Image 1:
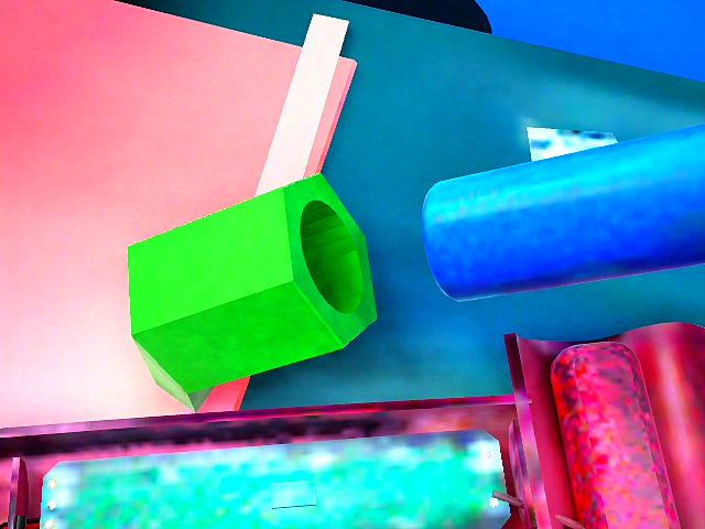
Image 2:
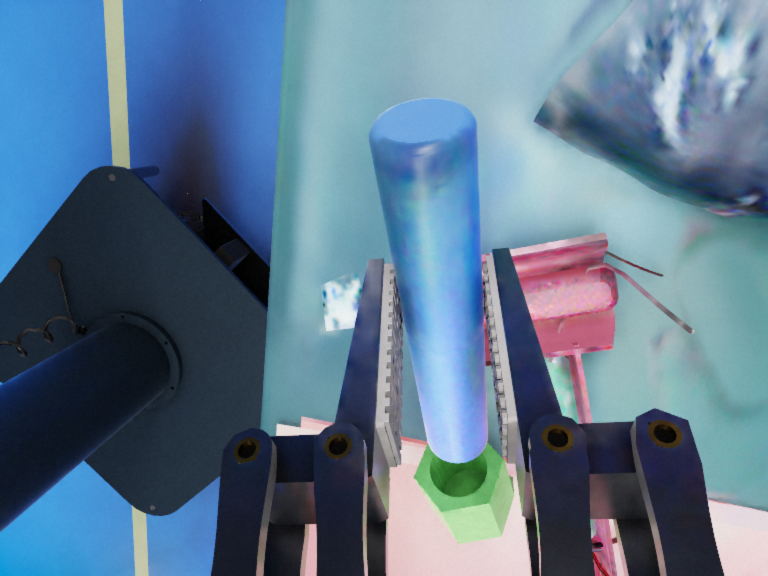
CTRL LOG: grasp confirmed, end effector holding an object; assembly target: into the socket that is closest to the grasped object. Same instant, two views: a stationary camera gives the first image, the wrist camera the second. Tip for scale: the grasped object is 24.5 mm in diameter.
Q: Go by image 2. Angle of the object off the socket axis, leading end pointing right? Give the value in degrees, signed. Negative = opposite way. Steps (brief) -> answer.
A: Leading end at (457, 437)
50 mm back along its center line: (448, 364)
If it were straight, that would be at (431, 371)
The difference has a component of 18.8 px right
At about 2.91 px/mm, that's 18.8 / 2.91 = 6.5 mm
Its rear end leans asin(6.5 / 50) = 7° that way, so its leading end points left
Final answer: -7

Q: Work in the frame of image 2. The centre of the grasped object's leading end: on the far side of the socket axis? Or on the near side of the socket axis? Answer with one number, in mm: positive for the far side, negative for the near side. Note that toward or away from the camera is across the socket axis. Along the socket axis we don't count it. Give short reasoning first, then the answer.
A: Image 2: leading end at (457, 437), socket at (458, 468)
Image 1: leading end at (441, 243), socket at (332, 256)
Let g be the gap along the axis, d the offset away from image 2's camera, and s the offset to the right in image 2
s ≈ 4.6 mm
In image 2 it looks 11.0 mm out along the axis: 0.43 g + 0.9 d - 0.02 s = 11.0
In image 1 it looks 22.0 mm out along the axis: 0.9 g + 0.42 d - 0.1 s = 22.0
Solving: g = 24.7 mm, d = 0.5 mm
Final answer: 0.5

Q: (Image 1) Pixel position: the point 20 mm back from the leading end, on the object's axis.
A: (537, 225)

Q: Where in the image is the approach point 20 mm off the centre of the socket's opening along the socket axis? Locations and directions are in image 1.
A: (415, 228)

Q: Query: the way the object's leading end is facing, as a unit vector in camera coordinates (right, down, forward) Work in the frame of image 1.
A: [-0.88, 0.16, 0.44]

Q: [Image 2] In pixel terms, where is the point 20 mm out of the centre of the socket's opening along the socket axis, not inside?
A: (449, 448)

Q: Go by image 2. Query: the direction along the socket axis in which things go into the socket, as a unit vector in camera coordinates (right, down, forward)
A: [0.28, 0.65, 0.71]

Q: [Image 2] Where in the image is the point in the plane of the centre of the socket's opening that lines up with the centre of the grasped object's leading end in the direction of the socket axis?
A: (467, 462)

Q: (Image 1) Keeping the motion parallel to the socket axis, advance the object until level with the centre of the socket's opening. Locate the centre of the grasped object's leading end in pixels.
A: (338, 277)
